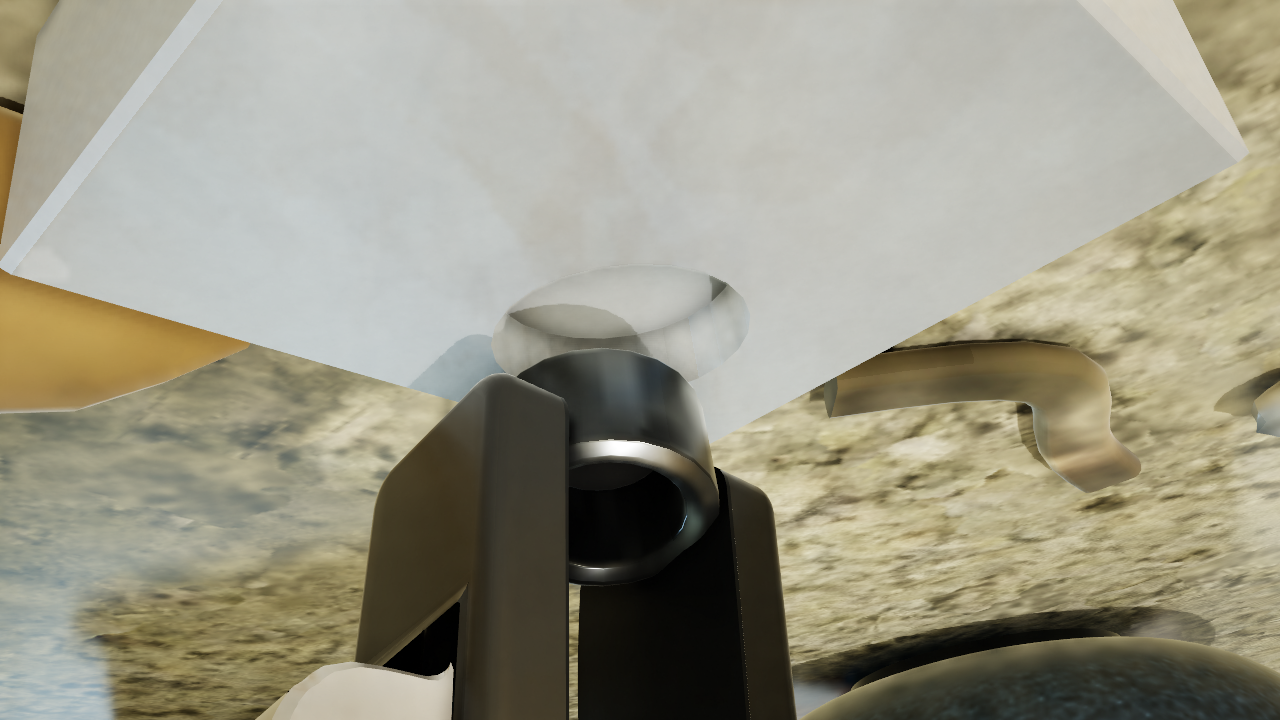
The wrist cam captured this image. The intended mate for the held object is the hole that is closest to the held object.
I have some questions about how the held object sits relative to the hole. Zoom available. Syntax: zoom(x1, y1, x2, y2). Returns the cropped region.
zoom(400, 70, 990, 660)
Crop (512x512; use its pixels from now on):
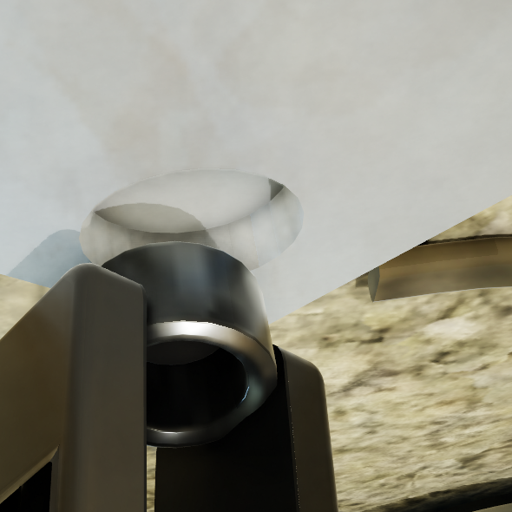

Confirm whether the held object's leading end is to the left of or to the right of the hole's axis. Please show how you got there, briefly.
Leading end at [171, 306], hole at [193, 232]
Gap along the axis ≈ 5.5 mm
Pushed straight in, it lands at [165, 262]
Its miss has a component of 31.1 px to the left
Scale that way ≈ 9.25 px/mm
Offset = 31.1 / 9.25 = 3.4 mm
Answer: left

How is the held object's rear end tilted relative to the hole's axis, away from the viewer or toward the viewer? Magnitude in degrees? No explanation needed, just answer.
toward, 18°

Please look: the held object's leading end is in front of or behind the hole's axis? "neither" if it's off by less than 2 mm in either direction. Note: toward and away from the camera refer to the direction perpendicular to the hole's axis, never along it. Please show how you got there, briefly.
Leading end at [171, 306], hole at [193, 232]
Gap along the axis ≈ 5.5 mm
Pushed straight in, it lands at [165, 262]
Its miss has a component of 26.3 px away from the viewer
Scale that way ≈ 4.54 px/mm
Offset = 26.3 / 4.54 = 5.8 mm
Answer: behind

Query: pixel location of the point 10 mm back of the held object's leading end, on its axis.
[178, 378]

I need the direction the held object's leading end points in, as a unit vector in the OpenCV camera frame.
[-0.10, -0.68, 0.73]
